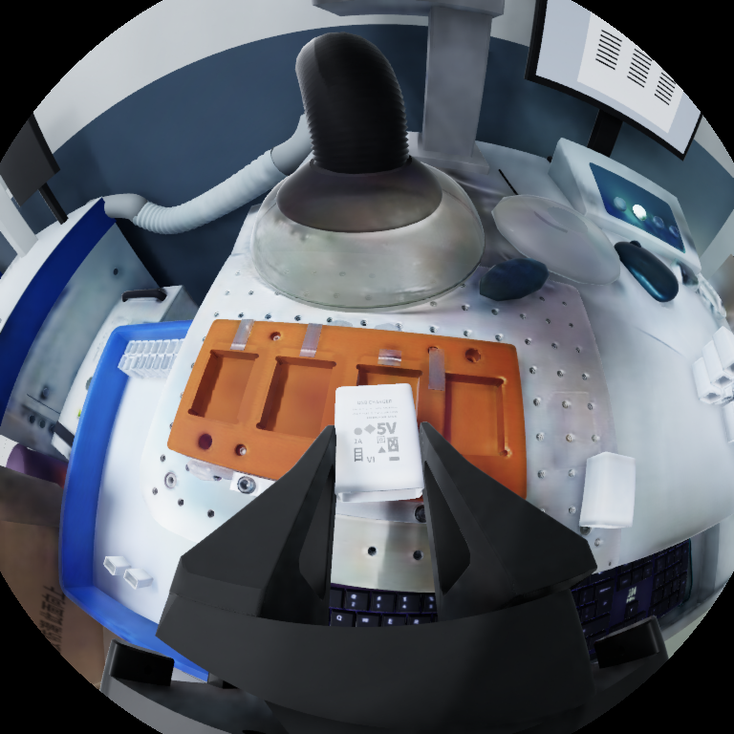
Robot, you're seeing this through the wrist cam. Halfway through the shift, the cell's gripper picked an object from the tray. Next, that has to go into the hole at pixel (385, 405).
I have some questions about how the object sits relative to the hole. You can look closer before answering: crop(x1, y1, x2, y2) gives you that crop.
crop(190, 270, 490, 570)
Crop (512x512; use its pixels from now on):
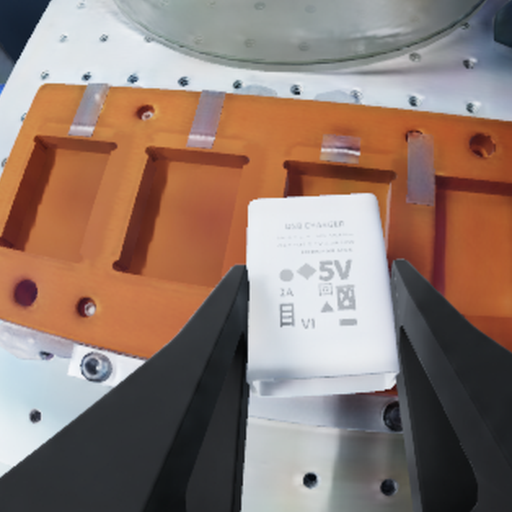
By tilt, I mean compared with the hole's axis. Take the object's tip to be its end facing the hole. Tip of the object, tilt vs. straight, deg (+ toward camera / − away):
8°
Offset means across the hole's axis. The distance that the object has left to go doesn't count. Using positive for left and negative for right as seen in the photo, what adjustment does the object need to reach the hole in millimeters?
-2.7 mm
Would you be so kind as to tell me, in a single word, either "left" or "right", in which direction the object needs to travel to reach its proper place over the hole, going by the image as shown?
right
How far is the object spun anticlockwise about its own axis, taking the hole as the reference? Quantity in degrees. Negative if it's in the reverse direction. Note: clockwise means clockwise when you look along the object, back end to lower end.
10
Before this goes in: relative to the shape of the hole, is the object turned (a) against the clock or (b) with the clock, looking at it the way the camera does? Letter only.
a
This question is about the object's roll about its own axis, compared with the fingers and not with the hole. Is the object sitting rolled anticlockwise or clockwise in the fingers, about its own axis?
Anticlockwise
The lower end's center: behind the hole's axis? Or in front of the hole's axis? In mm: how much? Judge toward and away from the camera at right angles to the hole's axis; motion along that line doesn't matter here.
In front, 29.2 mm
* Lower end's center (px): (317, 311)
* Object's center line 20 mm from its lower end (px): (318, 283)
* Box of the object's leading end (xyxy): [256, 233, 387, 397]
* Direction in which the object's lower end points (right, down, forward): [0.02, 0.59, 0.81]
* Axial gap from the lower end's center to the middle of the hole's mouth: 15.0 mm
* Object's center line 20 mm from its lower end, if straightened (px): (318, 294)
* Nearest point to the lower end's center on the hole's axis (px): (334, 211)
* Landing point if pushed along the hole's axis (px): (317, 321)
